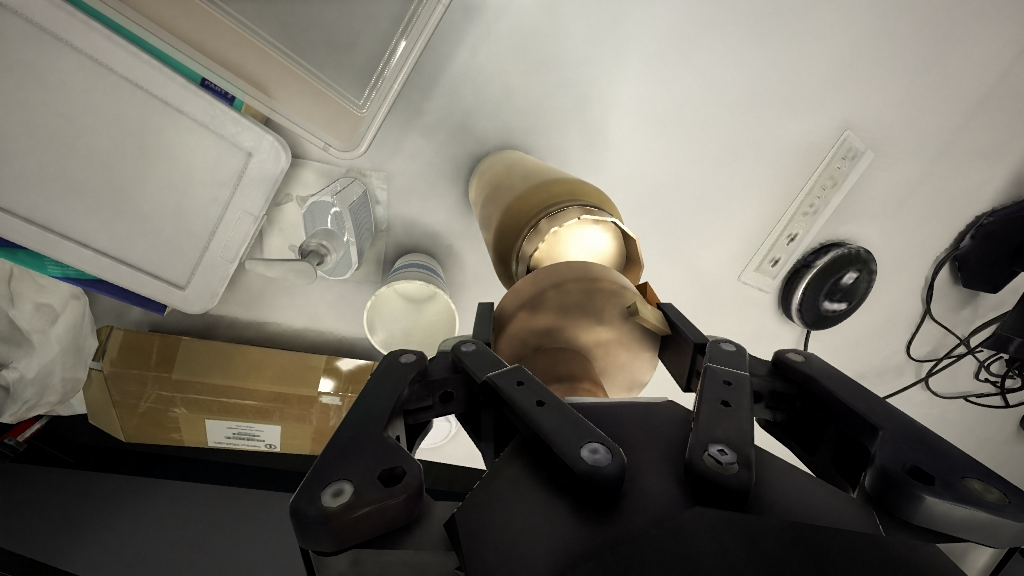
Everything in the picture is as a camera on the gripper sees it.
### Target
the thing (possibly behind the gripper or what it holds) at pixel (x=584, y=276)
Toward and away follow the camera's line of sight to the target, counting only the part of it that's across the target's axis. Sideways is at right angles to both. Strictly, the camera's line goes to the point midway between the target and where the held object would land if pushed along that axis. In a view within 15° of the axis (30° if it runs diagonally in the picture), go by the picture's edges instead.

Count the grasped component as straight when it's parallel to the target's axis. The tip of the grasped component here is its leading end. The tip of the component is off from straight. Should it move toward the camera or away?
toward

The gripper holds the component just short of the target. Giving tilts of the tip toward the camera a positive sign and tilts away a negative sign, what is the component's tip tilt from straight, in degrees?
-5°

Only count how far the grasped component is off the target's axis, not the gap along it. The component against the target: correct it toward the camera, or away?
toward the camera

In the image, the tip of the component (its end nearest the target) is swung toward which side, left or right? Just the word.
right

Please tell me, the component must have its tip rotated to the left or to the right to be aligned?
To the left.

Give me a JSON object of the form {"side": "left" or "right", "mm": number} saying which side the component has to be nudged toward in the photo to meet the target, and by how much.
{"side": "right", "mm": 24.0}

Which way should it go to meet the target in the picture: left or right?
Right
